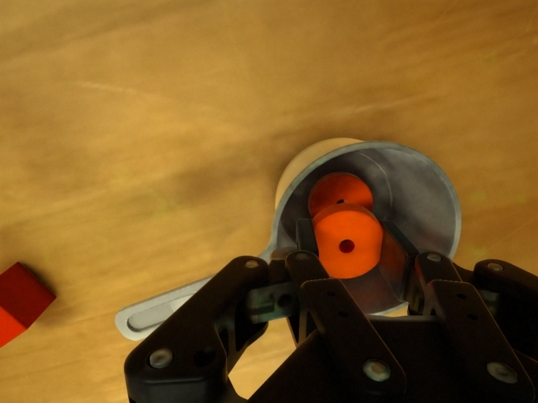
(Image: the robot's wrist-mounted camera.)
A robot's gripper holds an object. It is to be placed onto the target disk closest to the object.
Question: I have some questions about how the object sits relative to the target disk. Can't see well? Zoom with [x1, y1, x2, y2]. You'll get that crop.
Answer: [230, 120, 410, 300]
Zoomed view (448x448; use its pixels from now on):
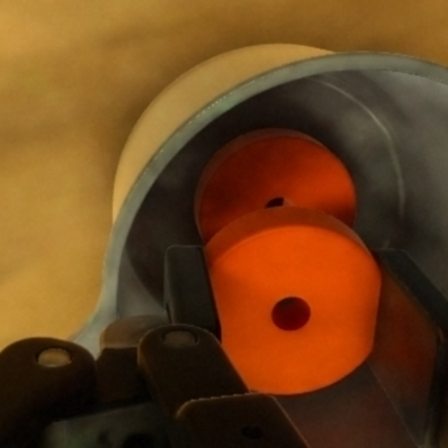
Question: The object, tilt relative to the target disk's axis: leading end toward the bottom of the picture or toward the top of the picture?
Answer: up
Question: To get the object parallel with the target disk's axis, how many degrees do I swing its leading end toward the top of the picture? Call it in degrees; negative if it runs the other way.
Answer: -4
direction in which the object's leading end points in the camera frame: [0.02, -0.37, 0.93]
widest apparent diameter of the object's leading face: 187 px
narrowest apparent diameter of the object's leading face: 161 px
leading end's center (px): (280,289)
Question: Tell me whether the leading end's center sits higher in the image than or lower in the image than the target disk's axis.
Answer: lower
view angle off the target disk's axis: 24°
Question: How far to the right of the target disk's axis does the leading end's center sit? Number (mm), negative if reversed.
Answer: -7
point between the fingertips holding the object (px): (280,290)
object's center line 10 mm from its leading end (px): (290,314)
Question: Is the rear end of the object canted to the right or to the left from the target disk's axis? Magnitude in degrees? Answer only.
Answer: left, 4°
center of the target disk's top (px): (279,214)
